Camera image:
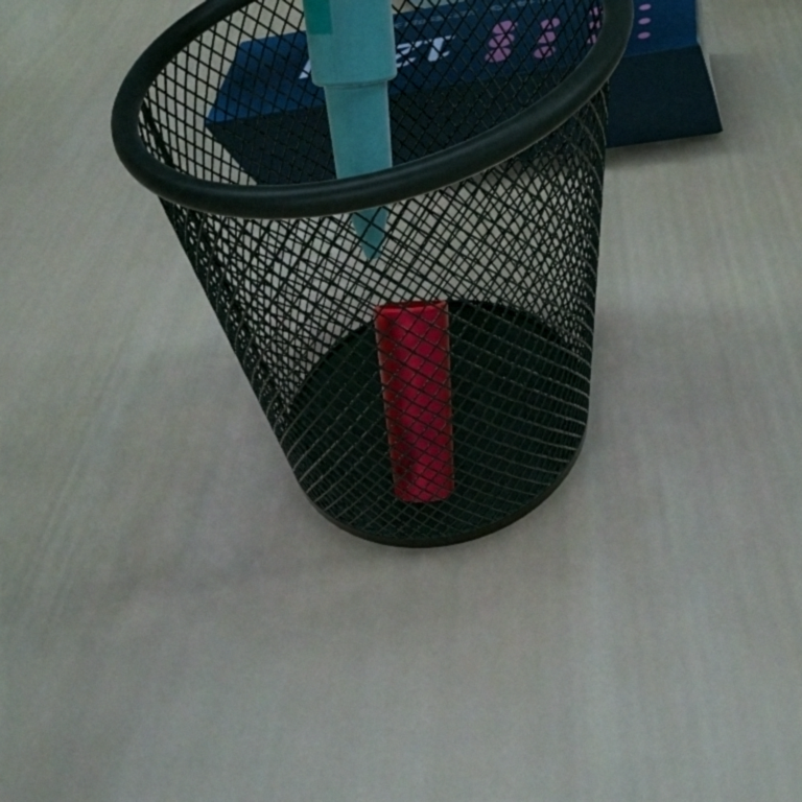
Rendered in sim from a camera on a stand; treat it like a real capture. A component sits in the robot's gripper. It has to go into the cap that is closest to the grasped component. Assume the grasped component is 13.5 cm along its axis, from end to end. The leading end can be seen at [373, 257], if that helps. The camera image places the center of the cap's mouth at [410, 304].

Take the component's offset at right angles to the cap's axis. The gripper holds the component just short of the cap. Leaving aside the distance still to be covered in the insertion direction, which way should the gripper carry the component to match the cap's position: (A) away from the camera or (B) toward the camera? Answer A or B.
A

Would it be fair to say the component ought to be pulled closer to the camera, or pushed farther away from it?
pushed

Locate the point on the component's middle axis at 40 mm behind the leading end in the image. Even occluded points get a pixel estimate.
[352, 52]

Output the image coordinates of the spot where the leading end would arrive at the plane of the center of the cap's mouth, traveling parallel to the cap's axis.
[377, 310]

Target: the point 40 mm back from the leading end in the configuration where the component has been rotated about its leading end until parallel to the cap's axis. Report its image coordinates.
[355, 54]

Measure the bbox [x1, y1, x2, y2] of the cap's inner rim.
[378, 300, 441, 308]

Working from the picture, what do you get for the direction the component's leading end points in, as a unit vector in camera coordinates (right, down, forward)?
[0.08, 0.87, 0.48]

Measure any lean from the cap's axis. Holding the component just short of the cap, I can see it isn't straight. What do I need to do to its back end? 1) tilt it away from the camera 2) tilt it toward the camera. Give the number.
1

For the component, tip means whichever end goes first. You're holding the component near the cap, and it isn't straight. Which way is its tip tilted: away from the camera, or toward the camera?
away

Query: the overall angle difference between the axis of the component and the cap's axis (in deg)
15 degrees
